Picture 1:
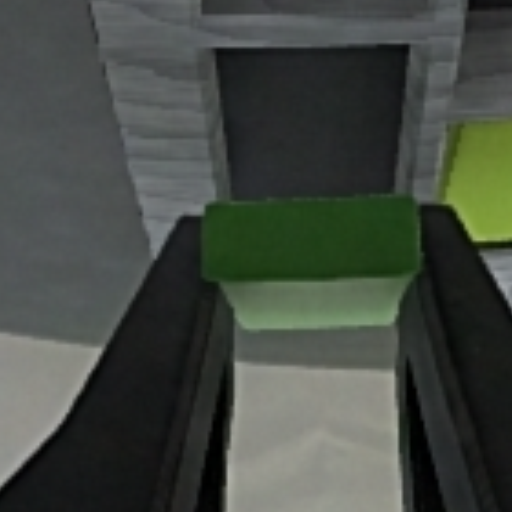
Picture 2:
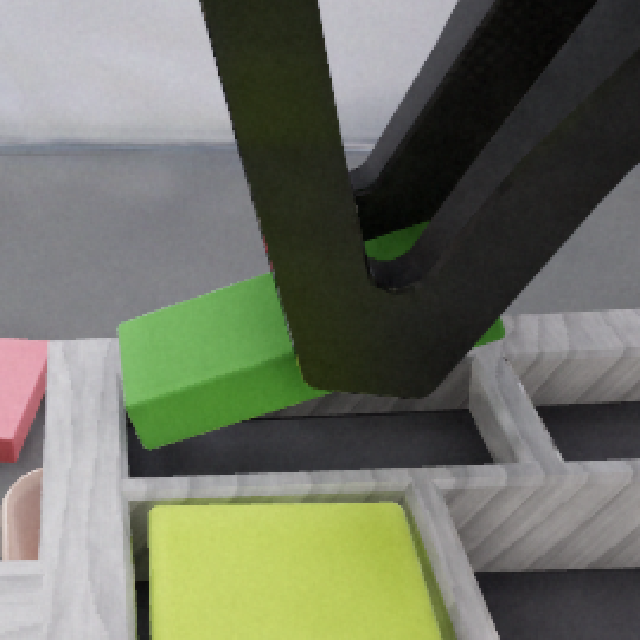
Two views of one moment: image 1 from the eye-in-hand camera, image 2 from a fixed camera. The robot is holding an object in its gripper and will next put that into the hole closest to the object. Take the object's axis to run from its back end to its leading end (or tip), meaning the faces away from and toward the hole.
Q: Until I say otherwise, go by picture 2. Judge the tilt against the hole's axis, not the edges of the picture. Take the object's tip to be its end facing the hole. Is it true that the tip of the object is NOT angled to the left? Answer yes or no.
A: yes
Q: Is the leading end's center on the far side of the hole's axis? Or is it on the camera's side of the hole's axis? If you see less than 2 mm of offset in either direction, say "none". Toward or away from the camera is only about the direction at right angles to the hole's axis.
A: none
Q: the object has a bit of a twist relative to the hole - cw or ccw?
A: ccw
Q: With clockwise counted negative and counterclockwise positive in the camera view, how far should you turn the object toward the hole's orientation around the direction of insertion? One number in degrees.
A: -2°
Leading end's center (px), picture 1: (313, 241)
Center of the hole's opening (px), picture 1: (314, 175)
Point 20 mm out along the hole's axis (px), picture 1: (319, 334)
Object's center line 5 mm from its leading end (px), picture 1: (315, 285)
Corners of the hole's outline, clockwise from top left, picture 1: (201, 51), (428, 46), (397, 262), (229, 266)
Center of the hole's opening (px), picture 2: (305, 414)
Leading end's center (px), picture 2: (305, 354)
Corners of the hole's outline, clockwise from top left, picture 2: (119, 374), (473, 358), (525, 461), (123, 475)
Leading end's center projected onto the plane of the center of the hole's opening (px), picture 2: (305, 413)
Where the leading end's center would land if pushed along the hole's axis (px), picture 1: (311, 174)
